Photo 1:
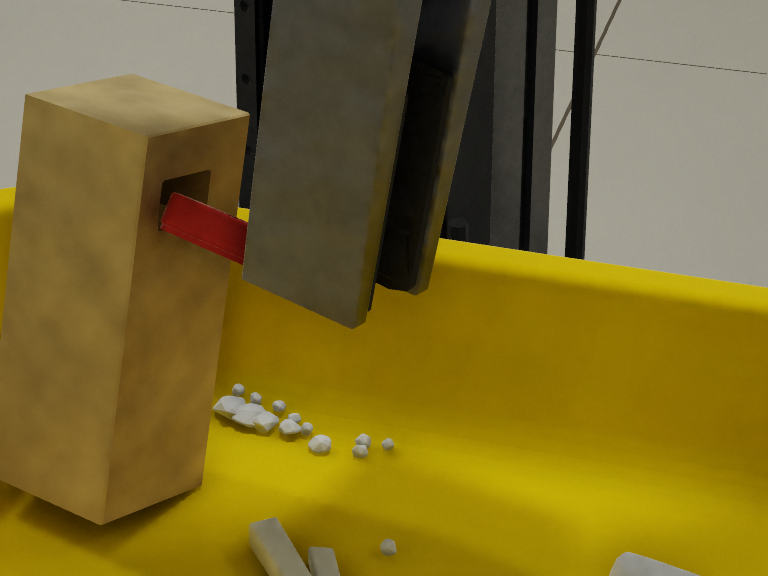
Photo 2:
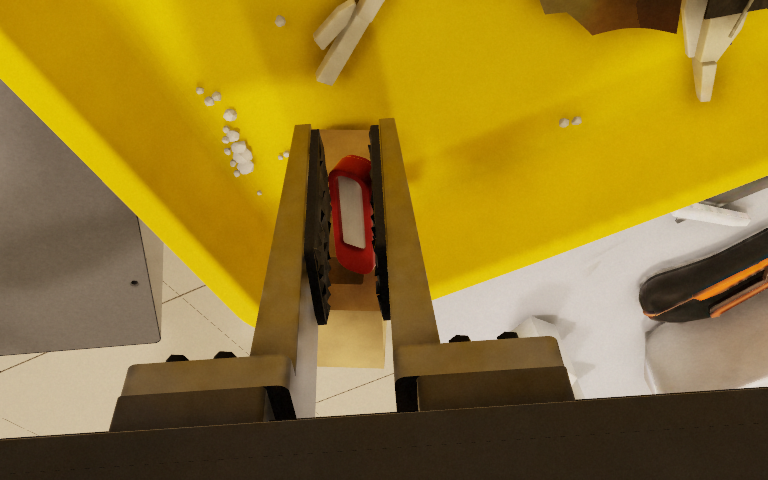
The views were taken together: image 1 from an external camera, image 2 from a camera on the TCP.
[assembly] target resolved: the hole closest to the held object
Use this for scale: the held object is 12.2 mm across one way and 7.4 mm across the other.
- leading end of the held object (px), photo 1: (172, 211)
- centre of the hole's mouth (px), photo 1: (184, 200)
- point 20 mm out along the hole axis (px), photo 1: (265, 229)
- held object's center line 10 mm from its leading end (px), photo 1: (212, 229)
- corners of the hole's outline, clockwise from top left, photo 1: (162, 181), (211, 168), (205, 218), (156, 231)
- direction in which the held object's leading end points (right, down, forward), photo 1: [-0.81, -0.35, 0.48]
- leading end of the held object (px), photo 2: (360, 264)
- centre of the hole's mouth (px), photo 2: (339, 270)
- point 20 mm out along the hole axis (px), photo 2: (334, 225)
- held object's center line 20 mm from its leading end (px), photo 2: (356, 215)
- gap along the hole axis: 2 mm
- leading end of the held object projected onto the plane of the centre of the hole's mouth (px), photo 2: (360, 269)
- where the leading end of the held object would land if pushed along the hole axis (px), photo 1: (162, 208)
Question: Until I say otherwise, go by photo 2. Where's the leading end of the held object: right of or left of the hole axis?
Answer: right
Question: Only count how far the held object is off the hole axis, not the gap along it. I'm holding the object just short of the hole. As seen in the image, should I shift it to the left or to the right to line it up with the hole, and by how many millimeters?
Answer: To the left, 6 mm
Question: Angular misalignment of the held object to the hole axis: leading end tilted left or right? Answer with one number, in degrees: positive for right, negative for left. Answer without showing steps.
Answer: 0
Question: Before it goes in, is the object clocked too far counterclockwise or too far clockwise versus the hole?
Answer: clockwise
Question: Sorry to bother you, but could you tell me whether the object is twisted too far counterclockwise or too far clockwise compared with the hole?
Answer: Clockwise
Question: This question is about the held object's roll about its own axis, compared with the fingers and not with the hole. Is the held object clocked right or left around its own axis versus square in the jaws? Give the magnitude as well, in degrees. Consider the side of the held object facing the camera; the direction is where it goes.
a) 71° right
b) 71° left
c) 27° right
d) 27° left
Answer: d
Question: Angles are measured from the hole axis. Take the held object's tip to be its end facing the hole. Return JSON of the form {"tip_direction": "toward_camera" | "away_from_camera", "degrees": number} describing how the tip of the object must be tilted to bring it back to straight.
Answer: {"tip_direction": "away_from_camera", "degrees": 3}
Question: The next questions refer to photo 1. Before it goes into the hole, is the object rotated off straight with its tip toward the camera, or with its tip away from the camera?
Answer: It's rotated with its tip toward the camera.
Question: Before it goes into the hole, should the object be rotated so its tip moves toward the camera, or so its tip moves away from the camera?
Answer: It should be rotated so its tip moves away from the camera.
